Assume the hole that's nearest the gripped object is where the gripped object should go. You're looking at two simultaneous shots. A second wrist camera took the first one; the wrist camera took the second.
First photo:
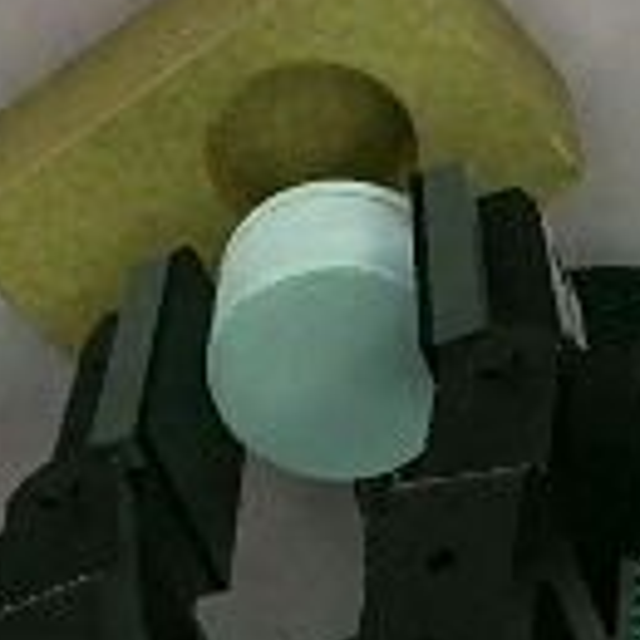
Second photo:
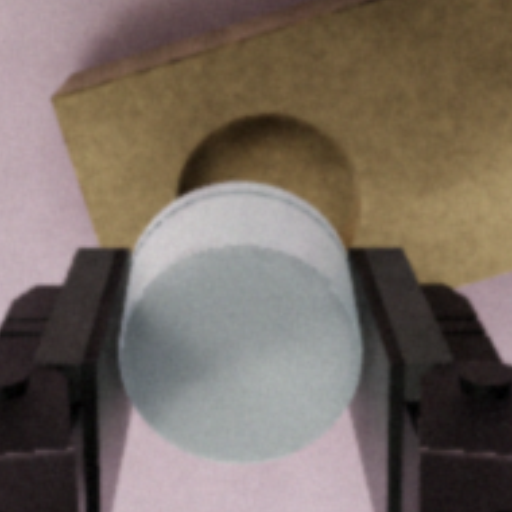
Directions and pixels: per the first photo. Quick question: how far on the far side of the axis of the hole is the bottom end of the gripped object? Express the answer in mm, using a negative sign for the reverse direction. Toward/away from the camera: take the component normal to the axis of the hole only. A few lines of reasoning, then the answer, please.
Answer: The first photo: leading end at (340, 289), hole at (310, 153)
The second photo: leading end at (239, 285), hole at (268, 205)
Let g be the gap along the axis, d the offset away from the first photo's camera, and s the offset to the right in the first photo
s ≈ 3.9 mm
In the first photo it looks 16.4 mm out along the axis: 0.54 g + 0.84 d - 0.01 s = 16.4
In the second photo it looks 10.1 mm out along the axis: 0.26 g - 0.86 d - 0.44 s = 10.1
Solving: g = 35.2 mm, d = -3.1 mm
Final answer: -3.1

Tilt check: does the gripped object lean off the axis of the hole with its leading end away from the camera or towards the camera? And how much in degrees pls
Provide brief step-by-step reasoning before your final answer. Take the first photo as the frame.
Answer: If it were straight, the gripped object would be seen about 37° from end-on
It's seen about 30° from end-on
Its tail end leans 37 - 30 = 7° towards the camera, so its leading end points away from the camera
Final answer: away, 7 deg

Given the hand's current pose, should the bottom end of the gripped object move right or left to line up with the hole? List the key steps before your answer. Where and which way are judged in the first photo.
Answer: Leading end at (340, 289), hole at (310, 153)
Gap along the axis ≈ 35.3 mm
Pushed straight in, it lands at (338, 134)
Its miss has a component of 27.9 px right
Scale that way ≈ 7.14 px/mm
Offset = 27.9 / 7.14 = 3.9 mm
Final answer: left

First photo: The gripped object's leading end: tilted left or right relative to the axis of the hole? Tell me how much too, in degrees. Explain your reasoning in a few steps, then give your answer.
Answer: Leading end at (340, 289)
10 mm back along its center line: (337, 332)
If it were straight, that would be at (341, 341)
The difference has a component of 4.1 px left
At about 8.55 px/mm, that's 4.1 / 8.55 = 0.5 mm
Its tail end leans asin(0.5 / 10) = 3° that way, so its leading end points right
Final answer: right, 3 deg

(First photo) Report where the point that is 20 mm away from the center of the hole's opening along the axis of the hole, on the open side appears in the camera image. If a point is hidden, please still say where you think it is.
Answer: (309, 237)

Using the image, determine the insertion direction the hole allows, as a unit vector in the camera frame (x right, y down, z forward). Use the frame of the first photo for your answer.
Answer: [0.02, -0.45, 0.90]

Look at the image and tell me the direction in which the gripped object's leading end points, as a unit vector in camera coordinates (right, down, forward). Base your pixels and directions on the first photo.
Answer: [0.07, -0.33, 0.94]

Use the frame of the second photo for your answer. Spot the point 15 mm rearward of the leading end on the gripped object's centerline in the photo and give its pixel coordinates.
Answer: (240, 342)

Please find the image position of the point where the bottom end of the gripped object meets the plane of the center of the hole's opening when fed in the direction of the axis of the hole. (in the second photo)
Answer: (238, 215)

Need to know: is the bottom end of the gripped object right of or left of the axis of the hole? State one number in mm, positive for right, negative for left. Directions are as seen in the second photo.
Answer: -4.8

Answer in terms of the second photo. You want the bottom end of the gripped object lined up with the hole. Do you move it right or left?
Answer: right
